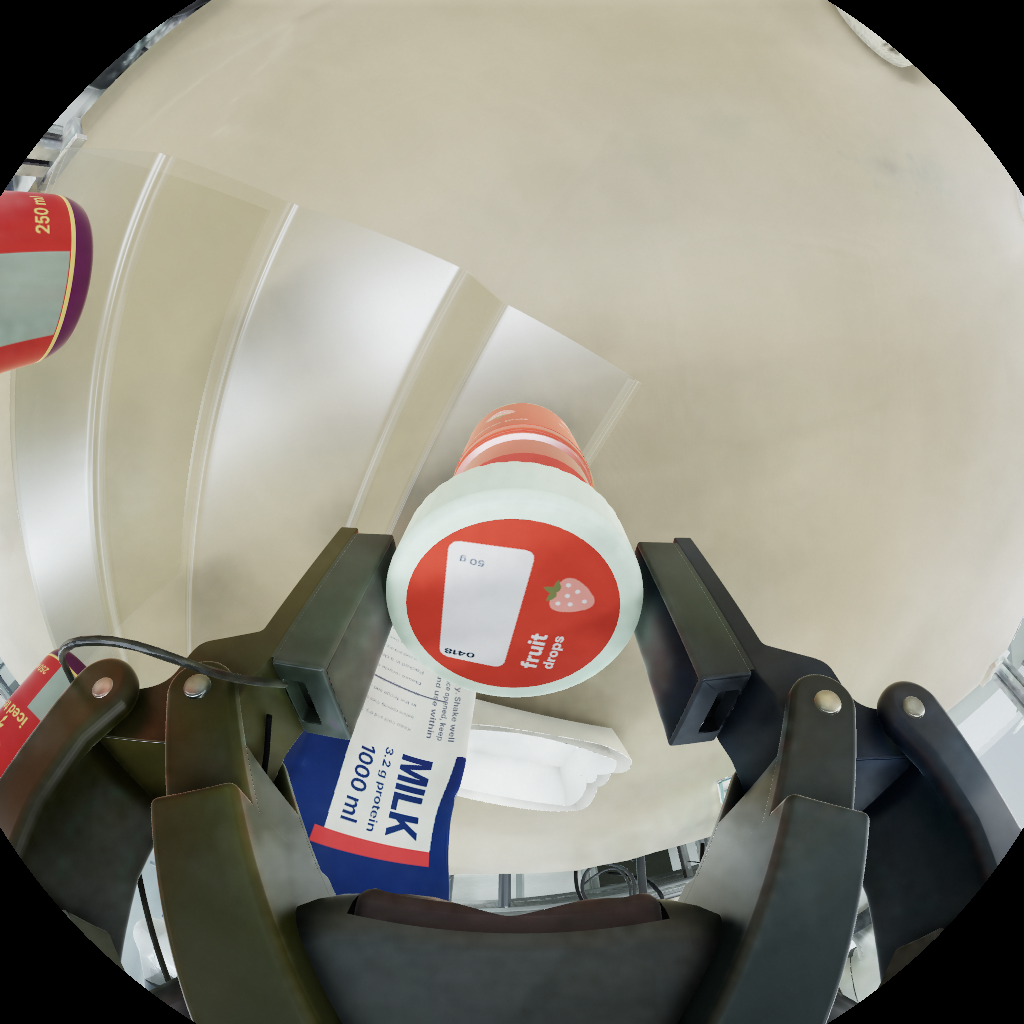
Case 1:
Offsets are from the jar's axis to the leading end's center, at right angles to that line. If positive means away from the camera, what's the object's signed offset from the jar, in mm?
-2.7 mm

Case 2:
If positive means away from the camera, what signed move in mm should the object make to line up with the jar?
+2.7 mm

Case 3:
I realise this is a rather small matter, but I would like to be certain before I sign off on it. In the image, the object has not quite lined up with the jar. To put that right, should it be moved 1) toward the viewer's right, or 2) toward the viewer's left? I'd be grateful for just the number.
1

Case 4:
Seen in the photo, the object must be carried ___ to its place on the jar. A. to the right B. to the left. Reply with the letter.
A
